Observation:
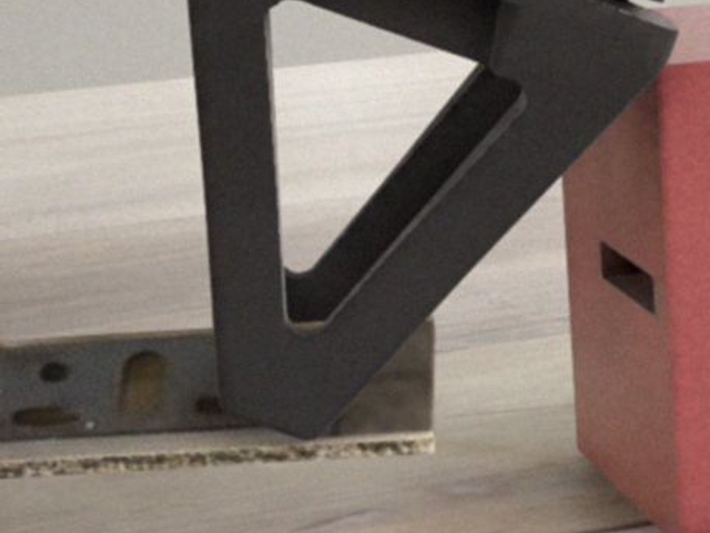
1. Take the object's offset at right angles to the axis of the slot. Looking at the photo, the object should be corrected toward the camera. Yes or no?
No
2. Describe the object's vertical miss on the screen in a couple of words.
Too far down
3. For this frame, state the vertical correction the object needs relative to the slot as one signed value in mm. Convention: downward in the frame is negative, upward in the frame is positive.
+12 mm
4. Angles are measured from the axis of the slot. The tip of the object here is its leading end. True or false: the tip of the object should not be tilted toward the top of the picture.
False
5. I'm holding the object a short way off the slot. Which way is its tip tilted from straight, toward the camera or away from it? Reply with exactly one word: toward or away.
toward
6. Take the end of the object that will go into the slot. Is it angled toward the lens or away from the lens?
Toward the lens
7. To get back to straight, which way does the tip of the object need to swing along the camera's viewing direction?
Away from the camera
